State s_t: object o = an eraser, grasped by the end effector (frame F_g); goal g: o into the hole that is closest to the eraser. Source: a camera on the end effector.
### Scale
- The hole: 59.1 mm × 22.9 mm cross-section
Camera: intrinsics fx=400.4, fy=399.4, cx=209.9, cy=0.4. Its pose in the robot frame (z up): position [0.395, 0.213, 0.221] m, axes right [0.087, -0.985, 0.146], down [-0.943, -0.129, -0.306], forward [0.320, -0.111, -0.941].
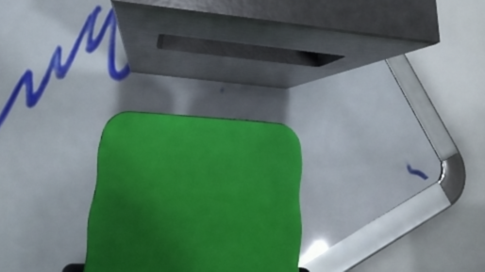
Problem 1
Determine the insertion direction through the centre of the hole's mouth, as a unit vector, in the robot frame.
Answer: [1.00, 0.00, 0.00]
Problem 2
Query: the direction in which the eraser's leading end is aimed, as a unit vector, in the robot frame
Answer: [1.00, 0.02, 0.01]
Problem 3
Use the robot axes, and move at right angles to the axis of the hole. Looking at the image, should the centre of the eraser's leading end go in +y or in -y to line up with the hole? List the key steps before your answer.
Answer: Move right ≈ 12.4 mm, along [0.00, -0.98, 0.17]
Move away from the camera ≈ 5.4 mm, along [0.00, -0.17, -0.98]
y: 12.4 × -0.98 + 5.4 × -0.17 = -13.1 mm
Final answer: -y
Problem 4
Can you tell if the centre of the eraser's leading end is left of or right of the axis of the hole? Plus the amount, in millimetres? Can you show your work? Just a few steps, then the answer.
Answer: Leading end at (202, 115), hole at (247, 52)
Gap along the axis ≈ 21.6 mm
Pushed straight in, it lands at (208, 45)
Its miss has a component of 38.6 px left
Scale that way ≈ 3.11 px/mm
Offset = 38.6 / 3.11 = 12.4 mm
Final answer: left, 12.4 mm
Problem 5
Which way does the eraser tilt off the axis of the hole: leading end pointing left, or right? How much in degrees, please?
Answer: left, 1°
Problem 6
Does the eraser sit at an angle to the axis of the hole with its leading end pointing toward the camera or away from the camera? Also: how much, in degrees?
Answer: toward, 1°
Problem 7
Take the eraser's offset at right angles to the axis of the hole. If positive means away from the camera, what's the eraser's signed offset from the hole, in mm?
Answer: -5.4 mm
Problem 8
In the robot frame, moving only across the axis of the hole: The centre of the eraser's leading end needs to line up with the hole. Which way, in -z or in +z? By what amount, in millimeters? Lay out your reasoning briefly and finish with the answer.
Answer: Move right ≈ 12.4 mm, along [0.00, -0.98, 0.17]
Move away from the camera ≈ 5.4 mm, along [0.00, -0.17, -0.98]
z: 12.4 × 0.17 + 5.4 × -0.98 = -3.2 mm
Final answer: -z, 3.2 mm
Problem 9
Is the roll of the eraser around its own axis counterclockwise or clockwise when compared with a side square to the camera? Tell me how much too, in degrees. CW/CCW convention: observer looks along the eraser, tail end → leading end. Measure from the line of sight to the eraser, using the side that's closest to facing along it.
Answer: clockwise, 7°
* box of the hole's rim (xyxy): [156, 33, 348, 67]
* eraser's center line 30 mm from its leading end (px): (194, 228)
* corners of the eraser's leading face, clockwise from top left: (116, 108), (292, 121), (272, 122), (121, 111)
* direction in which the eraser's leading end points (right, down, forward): [0.07, -0.95, 0.31]
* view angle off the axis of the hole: 78°
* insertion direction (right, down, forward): [0.09, -0.94, 0.32]
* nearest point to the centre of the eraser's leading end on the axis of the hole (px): (243, 120)
